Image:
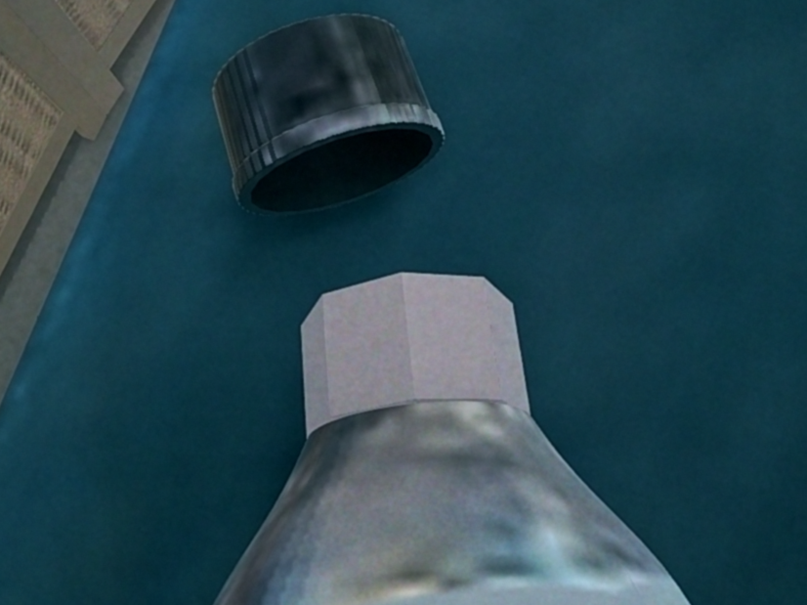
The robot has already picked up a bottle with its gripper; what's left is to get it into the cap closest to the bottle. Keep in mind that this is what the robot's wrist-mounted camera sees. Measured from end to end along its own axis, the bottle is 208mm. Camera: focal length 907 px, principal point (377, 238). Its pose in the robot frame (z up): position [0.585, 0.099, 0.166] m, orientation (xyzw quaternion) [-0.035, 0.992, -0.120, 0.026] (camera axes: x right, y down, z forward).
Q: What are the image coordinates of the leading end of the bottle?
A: (406, 314)

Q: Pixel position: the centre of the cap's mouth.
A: (342, 172)

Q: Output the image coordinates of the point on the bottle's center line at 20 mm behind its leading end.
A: (422, 465)

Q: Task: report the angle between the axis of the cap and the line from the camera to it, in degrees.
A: 71°

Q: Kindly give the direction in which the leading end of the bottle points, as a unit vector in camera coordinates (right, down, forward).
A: [-0.09, -0.90, 0.43]

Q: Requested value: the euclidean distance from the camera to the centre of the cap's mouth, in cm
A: 14.1 cm

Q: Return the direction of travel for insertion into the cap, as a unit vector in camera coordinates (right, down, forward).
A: [-0.31, -0.92, 0.24]

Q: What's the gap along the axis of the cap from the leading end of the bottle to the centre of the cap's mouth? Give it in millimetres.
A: 26 mm

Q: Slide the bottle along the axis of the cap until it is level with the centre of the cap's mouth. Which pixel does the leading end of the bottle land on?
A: (346, 137)

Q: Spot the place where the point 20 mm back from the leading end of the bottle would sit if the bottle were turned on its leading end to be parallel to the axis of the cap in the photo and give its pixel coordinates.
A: (456, 461)

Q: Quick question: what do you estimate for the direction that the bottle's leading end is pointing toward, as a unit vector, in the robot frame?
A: [0.17, -0.97, -0.20]

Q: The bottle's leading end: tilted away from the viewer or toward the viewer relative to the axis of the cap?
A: away

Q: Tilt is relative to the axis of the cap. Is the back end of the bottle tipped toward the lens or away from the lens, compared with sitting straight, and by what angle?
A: Toward the lens, 12°

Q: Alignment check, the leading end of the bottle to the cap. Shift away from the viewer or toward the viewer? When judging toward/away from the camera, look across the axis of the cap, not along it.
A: away

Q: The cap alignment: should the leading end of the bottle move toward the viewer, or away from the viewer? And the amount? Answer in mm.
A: away, 14 mm

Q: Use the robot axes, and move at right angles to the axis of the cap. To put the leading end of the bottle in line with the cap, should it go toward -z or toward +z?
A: -z

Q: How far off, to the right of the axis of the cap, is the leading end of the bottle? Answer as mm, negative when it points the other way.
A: 2

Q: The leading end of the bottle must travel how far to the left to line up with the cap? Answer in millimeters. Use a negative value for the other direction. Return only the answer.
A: 2

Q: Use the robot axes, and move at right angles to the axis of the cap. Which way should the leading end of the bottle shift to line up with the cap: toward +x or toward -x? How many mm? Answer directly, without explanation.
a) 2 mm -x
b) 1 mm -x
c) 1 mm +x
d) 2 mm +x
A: d

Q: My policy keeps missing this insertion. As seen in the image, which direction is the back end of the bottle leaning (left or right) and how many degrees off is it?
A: Left, 12 degrees

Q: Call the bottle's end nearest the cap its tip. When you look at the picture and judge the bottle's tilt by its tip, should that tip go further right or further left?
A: The tip should go further left.

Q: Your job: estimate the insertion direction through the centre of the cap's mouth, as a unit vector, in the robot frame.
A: [0.38, -0.92, 0.00]
